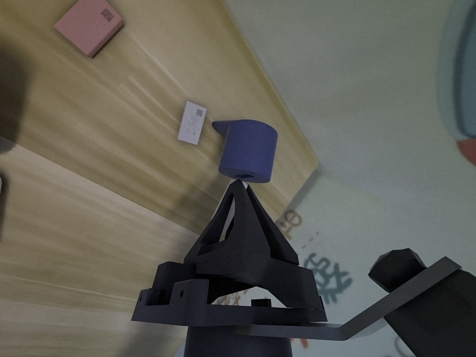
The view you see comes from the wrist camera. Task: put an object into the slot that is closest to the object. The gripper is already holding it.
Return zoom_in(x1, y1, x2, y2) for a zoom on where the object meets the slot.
zoom_in(180, 140, 280, 240)
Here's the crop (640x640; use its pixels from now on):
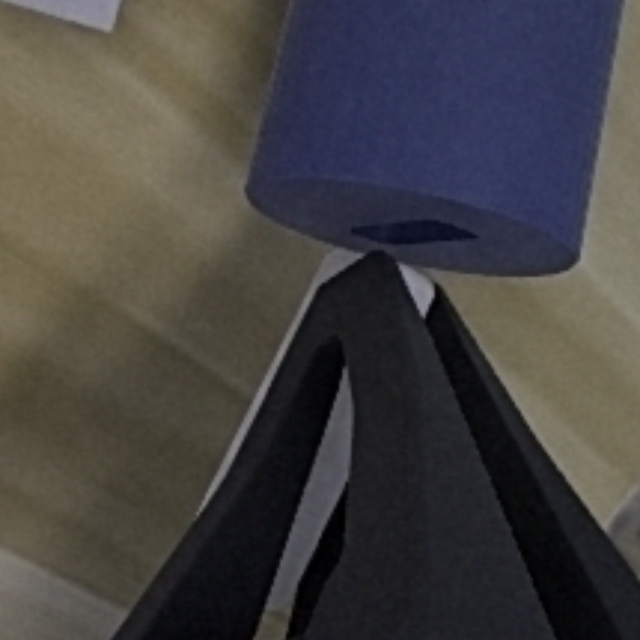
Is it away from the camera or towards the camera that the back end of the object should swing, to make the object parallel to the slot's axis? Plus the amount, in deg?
2 deg towards
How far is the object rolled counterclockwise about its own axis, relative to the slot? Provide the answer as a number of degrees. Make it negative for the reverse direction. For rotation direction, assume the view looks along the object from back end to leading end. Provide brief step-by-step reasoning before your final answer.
Across its leading end, its midline runs from [363, 252] to [401, 275]
Matched to the slot, that would run from [363, 252] to [402, 275]
So it's rolled about 1° clockwise
=> -1
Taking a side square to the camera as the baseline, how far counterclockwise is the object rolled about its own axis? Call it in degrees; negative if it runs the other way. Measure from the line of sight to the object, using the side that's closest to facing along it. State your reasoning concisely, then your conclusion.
Across its leading end, its midline runs from [363, 252] to [401, 275]
Square to the camera, that would run from [359, 252] to [406, 275]
So it's rolled about 32° clockwise
=> -32
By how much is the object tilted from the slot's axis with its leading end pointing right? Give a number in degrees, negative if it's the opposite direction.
14
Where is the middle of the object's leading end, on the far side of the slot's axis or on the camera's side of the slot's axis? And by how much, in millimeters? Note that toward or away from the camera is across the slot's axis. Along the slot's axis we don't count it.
3.6 mm to the far side
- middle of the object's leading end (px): [382, 263]
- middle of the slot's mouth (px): [409, 233]
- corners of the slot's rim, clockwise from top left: [339, 229], [434, 218], [486, 238], [387, 246]
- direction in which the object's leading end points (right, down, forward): [0.43, -0.89, 0.15]
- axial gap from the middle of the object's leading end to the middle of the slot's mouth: 4.8 mm
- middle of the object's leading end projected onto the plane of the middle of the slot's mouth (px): [389, 234]
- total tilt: 14 deg
